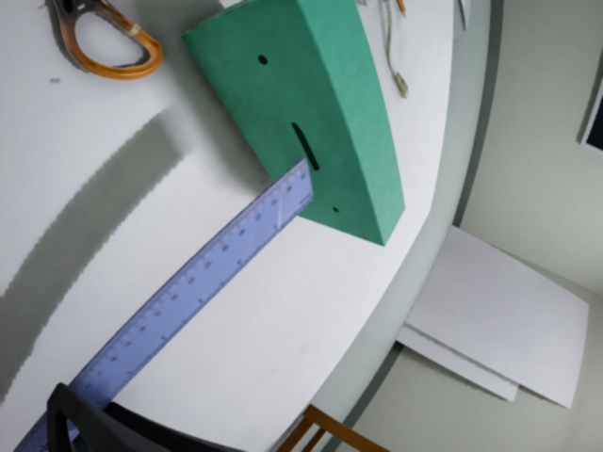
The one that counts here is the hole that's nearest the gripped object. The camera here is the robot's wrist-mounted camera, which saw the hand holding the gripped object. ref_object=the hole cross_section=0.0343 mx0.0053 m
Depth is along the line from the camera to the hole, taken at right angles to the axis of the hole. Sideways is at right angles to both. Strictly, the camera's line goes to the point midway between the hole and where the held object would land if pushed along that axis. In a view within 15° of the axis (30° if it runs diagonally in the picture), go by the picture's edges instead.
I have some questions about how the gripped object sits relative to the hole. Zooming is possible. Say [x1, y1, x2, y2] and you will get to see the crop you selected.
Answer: [60, 70, 380, 390]
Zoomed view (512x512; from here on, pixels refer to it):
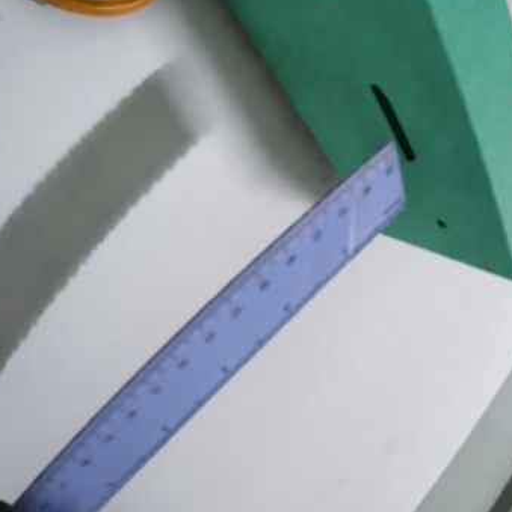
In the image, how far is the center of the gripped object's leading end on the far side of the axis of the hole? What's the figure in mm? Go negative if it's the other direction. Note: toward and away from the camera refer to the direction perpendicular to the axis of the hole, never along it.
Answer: 0.8
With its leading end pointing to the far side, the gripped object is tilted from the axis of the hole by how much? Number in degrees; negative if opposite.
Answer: 1
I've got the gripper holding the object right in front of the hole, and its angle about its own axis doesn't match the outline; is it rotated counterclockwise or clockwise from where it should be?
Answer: It's rotated 11° clockwise from where it should be.
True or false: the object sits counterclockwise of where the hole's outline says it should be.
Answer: False.
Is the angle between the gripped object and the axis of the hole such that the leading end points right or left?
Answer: Right
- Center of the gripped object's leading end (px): (401, 173)
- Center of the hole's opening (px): (395, 125)
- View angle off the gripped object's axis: 61°
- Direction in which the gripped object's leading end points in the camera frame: [0.66, -0.66, 0.36]
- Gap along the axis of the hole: 12.4 mm
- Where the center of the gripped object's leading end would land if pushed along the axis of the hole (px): (421, 147)
